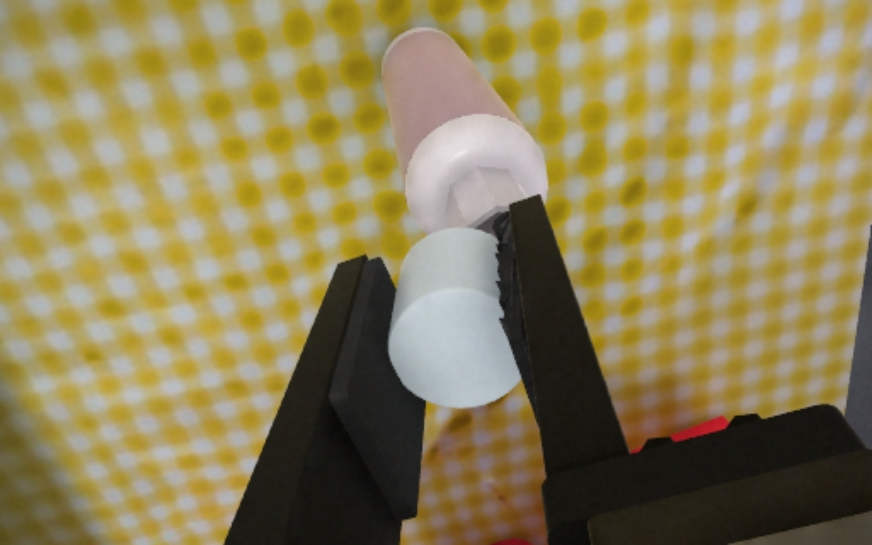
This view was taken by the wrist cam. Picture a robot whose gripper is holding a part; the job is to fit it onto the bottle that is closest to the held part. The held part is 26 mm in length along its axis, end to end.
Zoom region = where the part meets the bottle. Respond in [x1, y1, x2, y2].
[260, 120, 630, 490]
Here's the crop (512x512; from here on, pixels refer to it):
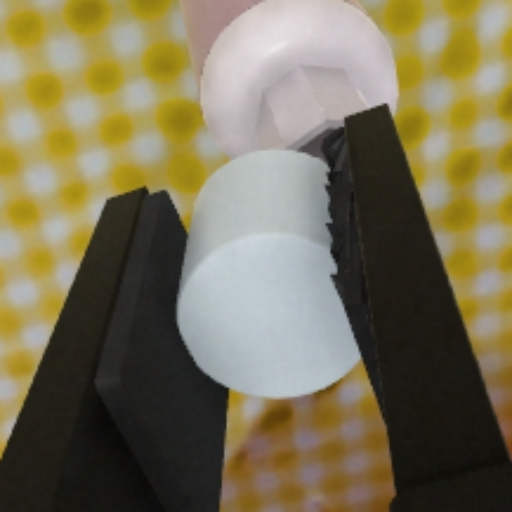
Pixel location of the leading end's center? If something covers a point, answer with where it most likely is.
(276, 225)
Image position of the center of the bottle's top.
(338, 174)
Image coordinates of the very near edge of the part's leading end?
(248, 152)
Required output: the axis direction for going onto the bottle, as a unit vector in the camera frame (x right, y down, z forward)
[-0.13, -0.51, 0.85]
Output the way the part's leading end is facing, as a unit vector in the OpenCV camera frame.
[0.03, -0.47, 0.88]
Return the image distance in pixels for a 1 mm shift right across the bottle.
6.3
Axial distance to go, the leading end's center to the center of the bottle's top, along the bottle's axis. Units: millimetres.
10 mm
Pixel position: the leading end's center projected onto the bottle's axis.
(352, 206)
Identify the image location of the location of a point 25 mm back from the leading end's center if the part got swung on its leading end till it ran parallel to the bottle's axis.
(307, 326)
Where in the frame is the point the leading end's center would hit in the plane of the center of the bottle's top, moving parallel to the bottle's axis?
(266, 193)
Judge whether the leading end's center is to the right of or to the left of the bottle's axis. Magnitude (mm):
Left, 12 mm
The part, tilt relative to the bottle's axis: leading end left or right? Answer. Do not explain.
Right
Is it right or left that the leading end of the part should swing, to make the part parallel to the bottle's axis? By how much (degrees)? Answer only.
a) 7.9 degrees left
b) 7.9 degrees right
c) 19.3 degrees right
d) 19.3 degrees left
a
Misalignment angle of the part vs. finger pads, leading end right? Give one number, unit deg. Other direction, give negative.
-0.1
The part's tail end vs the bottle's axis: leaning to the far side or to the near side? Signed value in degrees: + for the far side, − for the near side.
-6.6
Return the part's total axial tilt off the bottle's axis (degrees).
10.3 degrees
